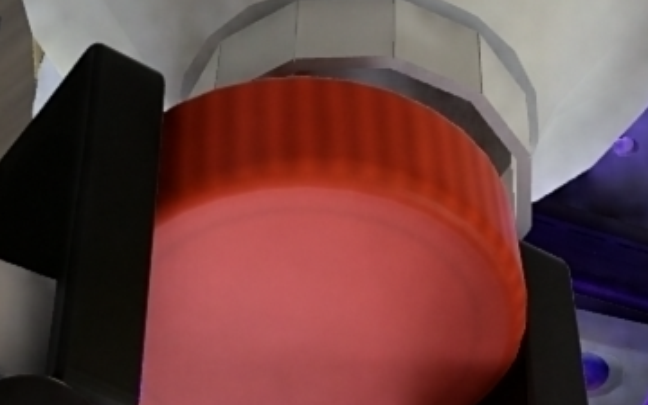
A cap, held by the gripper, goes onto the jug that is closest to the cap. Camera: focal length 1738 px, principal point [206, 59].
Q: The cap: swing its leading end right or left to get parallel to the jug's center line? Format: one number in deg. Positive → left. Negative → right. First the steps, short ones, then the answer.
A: Leading end at [295, 231]
10 mm back along its center line: [298, 311]
If it were straight, that would be at [290, 307]
The difference has a component of 8.6 px right
At about 11.28 px/mm, that's 8.6 / 11.28 = 0.8 mm
Its tail end leans asin(0.8 / 10) = 5° that way, so its leading end points left
Answer: -5
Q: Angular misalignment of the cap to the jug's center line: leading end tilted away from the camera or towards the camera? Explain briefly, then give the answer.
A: Leading end at [295, 231]
10 mm back along its center line: [298, 311]
If it were straight, that would be at [290, 307]
The difference has a component of 3.2 px away from the camera
At about 7.99 px/mm, that's 3.2 / 7.99 = 0.4 mm
Its tail end leans asin(0.4 / 10) = 2° that way, so its leading end points towards the camera
Answer: Towards
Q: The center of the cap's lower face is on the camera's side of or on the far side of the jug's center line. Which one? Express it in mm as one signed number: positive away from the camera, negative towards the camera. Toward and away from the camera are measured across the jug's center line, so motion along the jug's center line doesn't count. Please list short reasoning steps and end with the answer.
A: Leading end at [295, 231], jug at [353, 198]
Gap along the axis ≈ 4.7 mm
Pushed straight on, it lands at [298, 197]
Its miss has a component of 3.2 px away from the camera
Scale that way ≈ 7.87 px/mm
Offset = 3.2 / 7.87 = 0.4 mm
Answer: 0.4
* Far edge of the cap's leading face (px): [289, 371]
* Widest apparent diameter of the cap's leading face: 426 px
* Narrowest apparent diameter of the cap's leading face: 303 px
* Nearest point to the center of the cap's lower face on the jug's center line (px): [352, 231]
